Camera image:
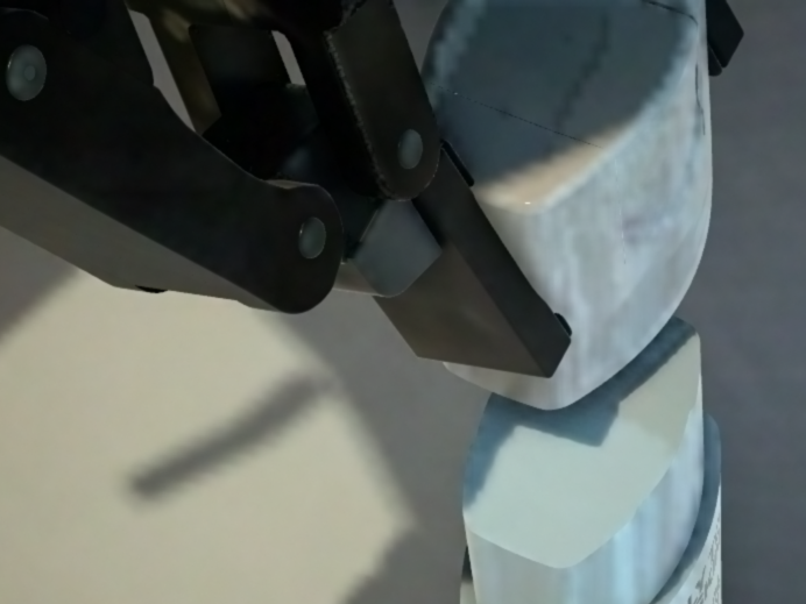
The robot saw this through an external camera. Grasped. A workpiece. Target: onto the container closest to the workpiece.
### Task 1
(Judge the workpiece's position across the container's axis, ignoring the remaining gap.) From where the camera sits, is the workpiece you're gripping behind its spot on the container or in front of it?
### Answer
Behind
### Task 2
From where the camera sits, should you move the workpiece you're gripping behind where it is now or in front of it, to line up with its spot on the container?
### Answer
In front
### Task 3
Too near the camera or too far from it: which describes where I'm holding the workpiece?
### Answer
Too far from it.
